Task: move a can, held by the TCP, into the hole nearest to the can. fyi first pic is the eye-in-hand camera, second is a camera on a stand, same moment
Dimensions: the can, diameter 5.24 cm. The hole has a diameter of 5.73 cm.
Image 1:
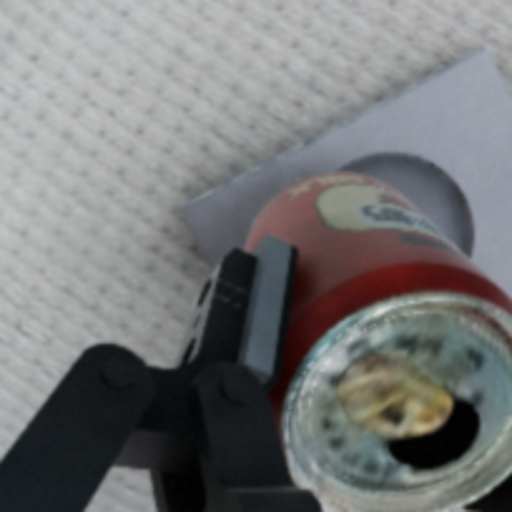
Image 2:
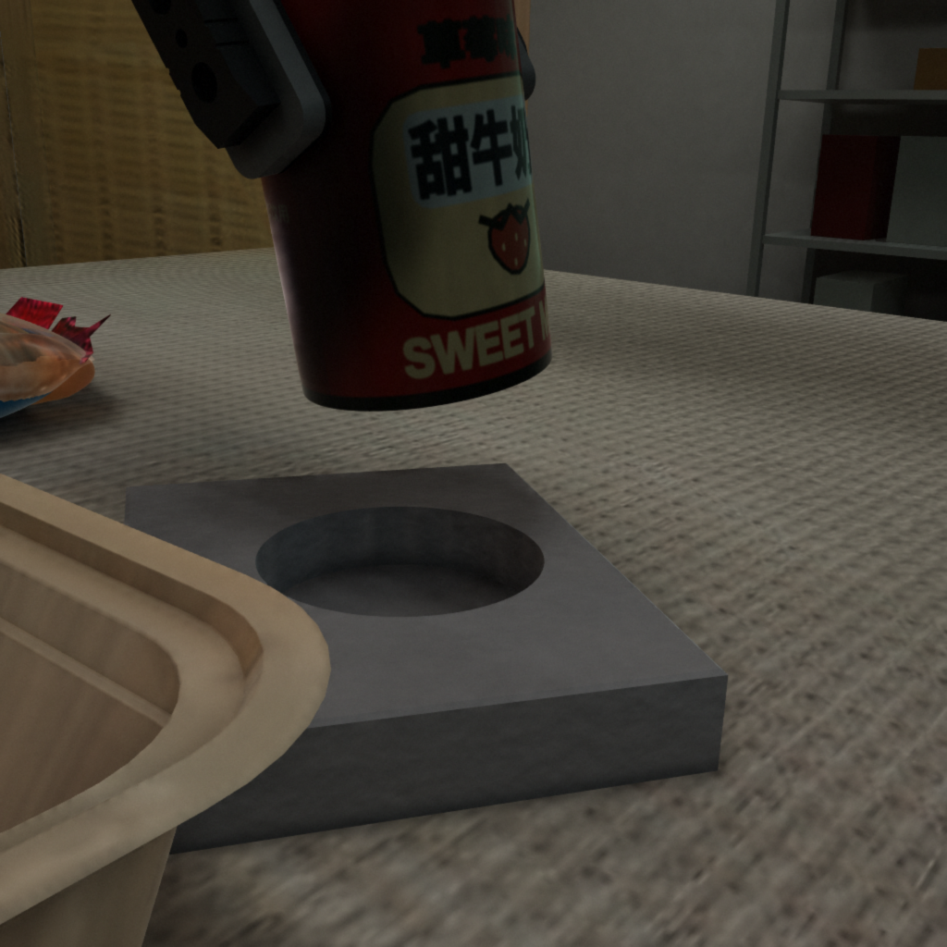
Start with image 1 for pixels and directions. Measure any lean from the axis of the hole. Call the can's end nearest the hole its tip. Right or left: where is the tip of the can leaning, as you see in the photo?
left

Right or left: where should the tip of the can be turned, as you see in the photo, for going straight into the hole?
right

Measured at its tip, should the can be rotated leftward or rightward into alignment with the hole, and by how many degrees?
Rightward, 4°

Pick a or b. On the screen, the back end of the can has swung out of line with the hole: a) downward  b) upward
a

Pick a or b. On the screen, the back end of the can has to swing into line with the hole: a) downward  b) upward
b

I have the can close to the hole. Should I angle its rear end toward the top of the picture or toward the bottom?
Top

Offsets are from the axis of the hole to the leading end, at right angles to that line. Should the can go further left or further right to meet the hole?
right
